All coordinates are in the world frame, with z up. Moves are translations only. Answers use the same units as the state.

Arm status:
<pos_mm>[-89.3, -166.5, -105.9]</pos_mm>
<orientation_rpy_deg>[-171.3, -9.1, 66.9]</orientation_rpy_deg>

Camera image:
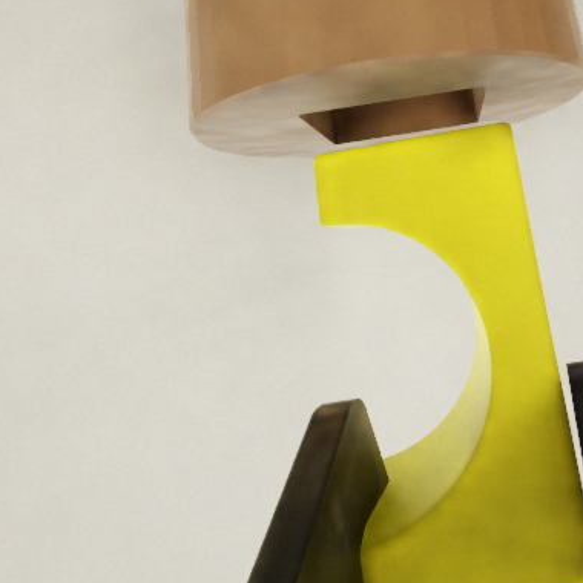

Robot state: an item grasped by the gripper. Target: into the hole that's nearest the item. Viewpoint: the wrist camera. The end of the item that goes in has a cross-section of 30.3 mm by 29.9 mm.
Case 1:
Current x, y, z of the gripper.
[-89.3, -166.5, -105.9]

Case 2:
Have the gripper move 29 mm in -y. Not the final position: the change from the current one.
[0.0, -29.0, 0.0]
